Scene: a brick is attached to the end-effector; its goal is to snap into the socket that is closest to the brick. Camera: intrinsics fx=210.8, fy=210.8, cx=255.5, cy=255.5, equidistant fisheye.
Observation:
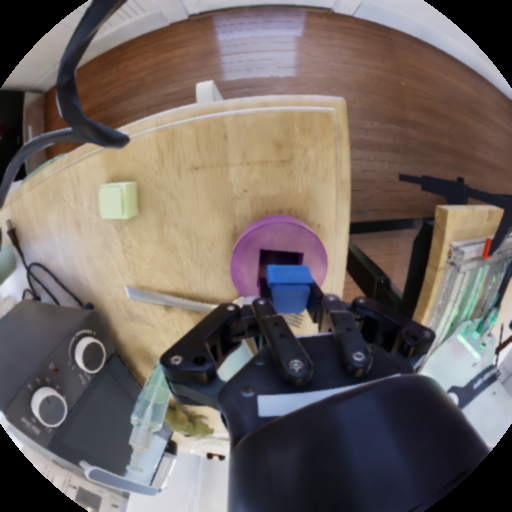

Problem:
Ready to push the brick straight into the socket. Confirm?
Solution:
Not yet. Tilt the brick's tail end 14° towards the camera, pivoting on its leading end. Shift the brick 2.9 mm left and 3.9 mm towards the camera. Then push it straight in.

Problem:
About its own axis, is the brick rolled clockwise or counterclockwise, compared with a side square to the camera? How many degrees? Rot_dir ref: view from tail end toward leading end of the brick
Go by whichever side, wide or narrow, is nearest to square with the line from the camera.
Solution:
clockwise, 16°

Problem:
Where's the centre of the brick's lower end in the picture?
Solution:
(285, 280)

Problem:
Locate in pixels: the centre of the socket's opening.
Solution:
(279, 270)

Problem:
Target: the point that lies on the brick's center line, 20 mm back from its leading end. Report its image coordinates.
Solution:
(288, 298)

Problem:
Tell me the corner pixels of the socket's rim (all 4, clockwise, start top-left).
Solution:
(260, 249), (304, 252), (297, 290), (256, 287)

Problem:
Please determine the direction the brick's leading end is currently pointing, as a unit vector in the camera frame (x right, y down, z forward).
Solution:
[-0.04, -0.61, 0.79]

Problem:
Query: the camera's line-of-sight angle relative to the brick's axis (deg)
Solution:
45°

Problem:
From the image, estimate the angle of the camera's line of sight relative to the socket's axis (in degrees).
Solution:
29°

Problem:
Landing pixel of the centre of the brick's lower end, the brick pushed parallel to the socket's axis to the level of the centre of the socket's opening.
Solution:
(283, 274)

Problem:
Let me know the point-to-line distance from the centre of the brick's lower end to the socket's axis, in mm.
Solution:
4.9 mm
